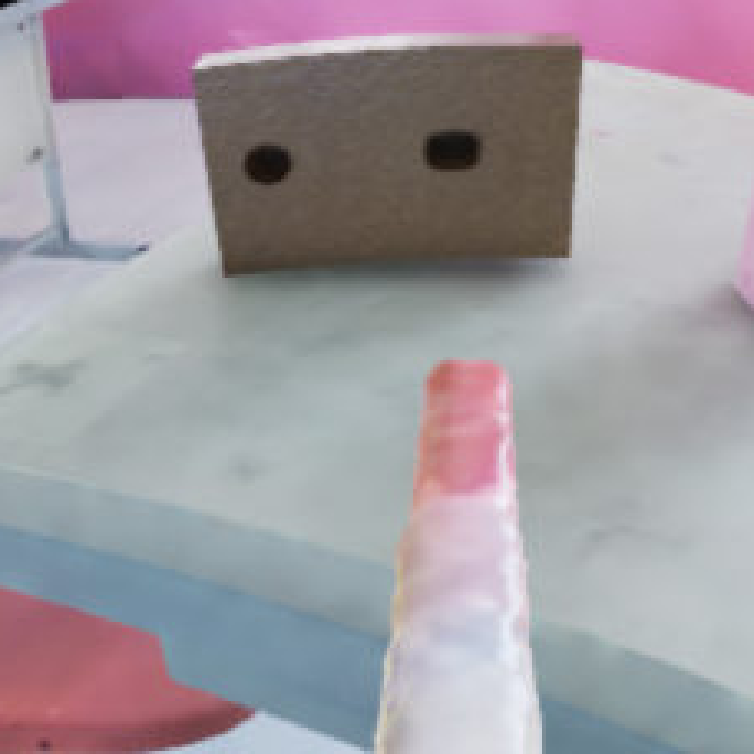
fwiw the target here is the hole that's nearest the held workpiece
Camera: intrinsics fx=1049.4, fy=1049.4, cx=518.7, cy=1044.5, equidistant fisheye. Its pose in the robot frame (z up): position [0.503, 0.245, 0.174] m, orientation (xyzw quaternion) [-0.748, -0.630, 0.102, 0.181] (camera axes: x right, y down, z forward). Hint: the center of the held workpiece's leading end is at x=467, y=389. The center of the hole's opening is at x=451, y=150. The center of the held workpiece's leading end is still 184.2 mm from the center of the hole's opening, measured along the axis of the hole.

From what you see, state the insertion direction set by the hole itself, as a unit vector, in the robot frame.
[-0.99, 0.12, 0.00]
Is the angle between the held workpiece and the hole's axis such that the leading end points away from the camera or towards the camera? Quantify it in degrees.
7° away
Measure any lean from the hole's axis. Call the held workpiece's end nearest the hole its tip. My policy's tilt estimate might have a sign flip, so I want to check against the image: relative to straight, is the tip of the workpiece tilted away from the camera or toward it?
The tip is tilted away from the camera.
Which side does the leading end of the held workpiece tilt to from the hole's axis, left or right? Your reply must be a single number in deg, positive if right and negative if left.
2
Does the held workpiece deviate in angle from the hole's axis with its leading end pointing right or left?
right
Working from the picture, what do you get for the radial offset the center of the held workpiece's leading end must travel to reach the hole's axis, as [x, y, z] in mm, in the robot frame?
[0.0, 0.2, 0.1]
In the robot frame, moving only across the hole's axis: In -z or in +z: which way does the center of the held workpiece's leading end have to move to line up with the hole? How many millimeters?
0.1 mm +z
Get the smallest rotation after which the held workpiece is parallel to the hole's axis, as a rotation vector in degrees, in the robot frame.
[1, 6, 3]
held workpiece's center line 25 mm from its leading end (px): x=465, y=436
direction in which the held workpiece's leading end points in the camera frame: [-0.02, -0.87, 0.50]
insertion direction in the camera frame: [-0.07, -0.92, 0.40]
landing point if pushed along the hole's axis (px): x=451, y=151
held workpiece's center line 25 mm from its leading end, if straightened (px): x=472, y=448
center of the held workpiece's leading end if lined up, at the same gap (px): x=468, y=389
